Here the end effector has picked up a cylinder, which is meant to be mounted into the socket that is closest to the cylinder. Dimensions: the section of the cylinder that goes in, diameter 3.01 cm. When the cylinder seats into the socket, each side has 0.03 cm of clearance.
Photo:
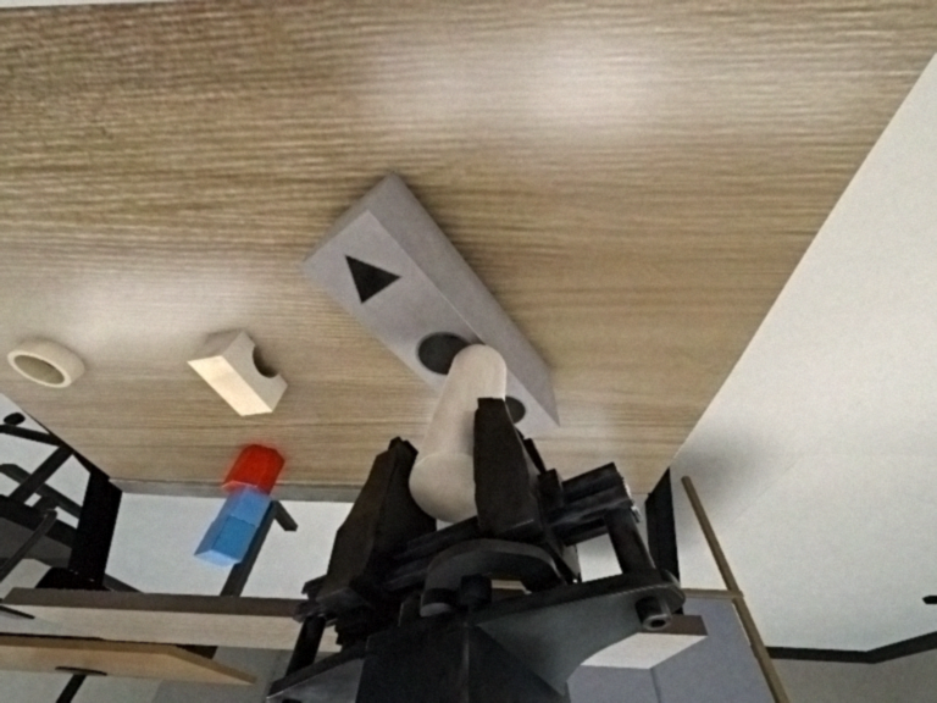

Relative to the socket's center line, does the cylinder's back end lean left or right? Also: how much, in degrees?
Left, 6°
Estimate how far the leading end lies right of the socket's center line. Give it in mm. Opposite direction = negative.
+19.3
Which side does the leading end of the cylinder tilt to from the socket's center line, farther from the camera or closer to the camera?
Farther
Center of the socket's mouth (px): [445, 355]
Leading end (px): [479, 369]
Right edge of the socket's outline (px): [472, 357]
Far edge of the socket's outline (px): [444, 374]
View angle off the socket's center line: 43°
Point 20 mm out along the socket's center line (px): [441, 381]
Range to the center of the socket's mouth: 20.5 cm
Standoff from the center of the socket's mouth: 8.7 mm
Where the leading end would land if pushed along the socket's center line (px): [479, 358]
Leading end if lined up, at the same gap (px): [443, 366]
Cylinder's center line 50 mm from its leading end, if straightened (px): [476, 448]
